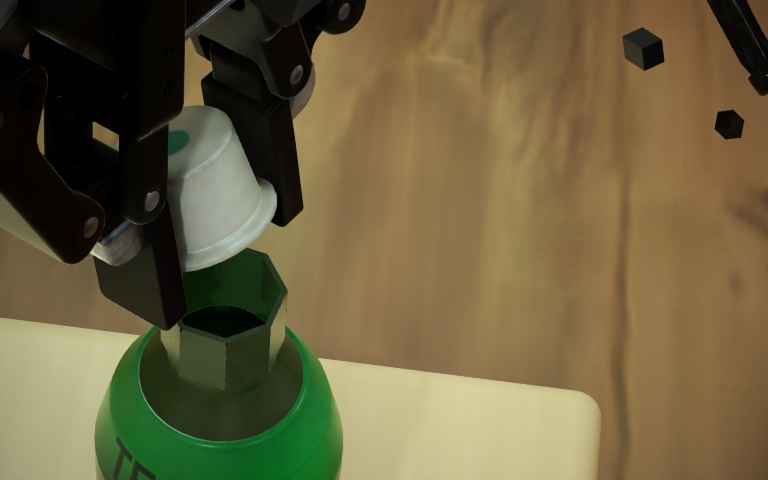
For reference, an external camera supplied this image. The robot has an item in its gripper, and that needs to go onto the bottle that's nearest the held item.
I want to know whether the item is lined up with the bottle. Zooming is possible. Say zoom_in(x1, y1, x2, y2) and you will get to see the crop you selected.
zoom_in(40, 100, 340, 400)
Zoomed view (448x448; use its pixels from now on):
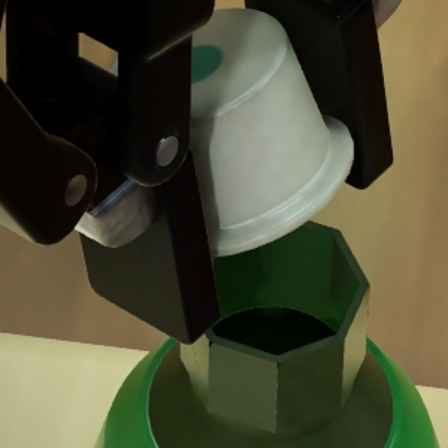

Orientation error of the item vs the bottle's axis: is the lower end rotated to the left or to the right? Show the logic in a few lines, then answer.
Lower end at [245, 185]
20 mm back along its center line: [199, 83]
If it were straight, that would be at [246, 106]
The difference has a component of 47.7 px to the left
At about 6.65 px/mm, that's 47.7 / 6.65 = 7.2 mm
Its back end leans asin(7.2 / 20) = 21° that way, so its lower end points to the right
Answer: Right

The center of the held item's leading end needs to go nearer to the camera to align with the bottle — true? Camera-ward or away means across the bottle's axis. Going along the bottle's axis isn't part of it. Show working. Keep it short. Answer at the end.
Lower end at [245, 185], bottle at [275, 285]
Gap along the axis ≈ 12.2 mm
Pushed straight on, it lands at [244, 231]
Its miss has a component of 52.9 px further from the camera
Scale that way ≈ 5.22 px/mm
Offset = 52.9 / 5.22 = 10.1 mm
Answer: Yes

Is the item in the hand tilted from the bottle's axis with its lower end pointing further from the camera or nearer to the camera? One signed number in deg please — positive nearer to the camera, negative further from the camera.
+18

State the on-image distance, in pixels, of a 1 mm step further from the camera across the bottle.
5.3

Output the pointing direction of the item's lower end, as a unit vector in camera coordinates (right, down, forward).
[0.31, 0.76, 0.57]
